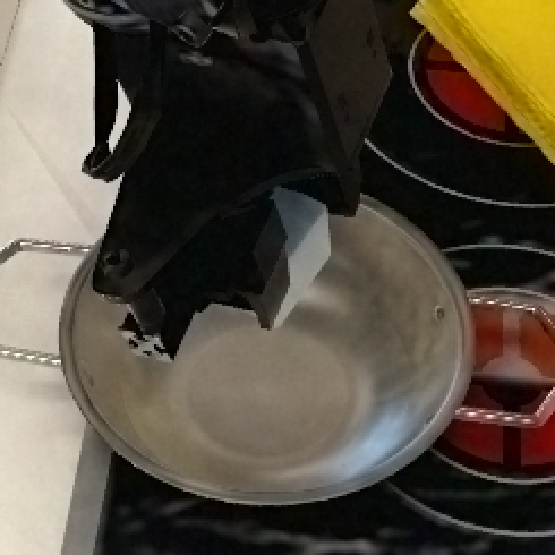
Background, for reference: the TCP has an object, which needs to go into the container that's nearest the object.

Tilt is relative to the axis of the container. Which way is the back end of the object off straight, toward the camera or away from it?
Toward the camera, by 11°.

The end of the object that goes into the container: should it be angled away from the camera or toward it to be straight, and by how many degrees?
Toward the camera, 11°

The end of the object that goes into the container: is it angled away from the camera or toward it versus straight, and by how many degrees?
Away from the camera, 11°

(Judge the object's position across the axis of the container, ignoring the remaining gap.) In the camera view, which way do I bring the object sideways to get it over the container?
To the right

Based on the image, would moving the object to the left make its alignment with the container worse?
Yes

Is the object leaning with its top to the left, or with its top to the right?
Top to the left

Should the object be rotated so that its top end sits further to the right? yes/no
yes

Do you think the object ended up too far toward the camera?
No

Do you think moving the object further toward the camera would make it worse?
No

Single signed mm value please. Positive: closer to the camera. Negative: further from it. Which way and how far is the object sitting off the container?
-13.5
